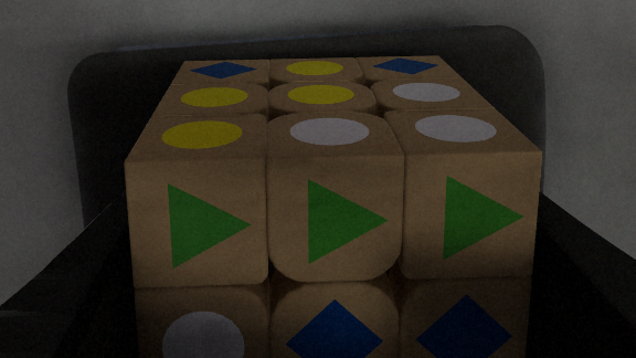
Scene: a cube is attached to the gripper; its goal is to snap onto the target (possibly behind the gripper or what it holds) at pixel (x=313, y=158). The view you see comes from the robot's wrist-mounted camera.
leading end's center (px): (312, 177)
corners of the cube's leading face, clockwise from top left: (183, 60), (439, 55), (429, 282), (195, 289)
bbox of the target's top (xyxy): [66, 35, 545, 277]
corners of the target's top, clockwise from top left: (66, 68), (543, 35), (545, 243), (92, 277)
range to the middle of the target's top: 15.1 cm
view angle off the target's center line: 18°
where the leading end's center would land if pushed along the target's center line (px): (311, 169)
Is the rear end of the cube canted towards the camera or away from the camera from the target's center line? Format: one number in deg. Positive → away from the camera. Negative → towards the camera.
5
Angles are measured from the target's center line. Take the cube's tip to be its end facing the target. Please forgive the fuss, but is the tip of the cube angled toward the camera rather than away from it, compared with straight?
Yes
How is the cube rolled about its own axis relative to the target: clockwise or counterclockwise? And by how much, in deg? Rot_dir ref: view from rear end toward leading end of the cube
clockwise, 3°
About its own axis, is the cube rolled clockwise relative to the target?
yes
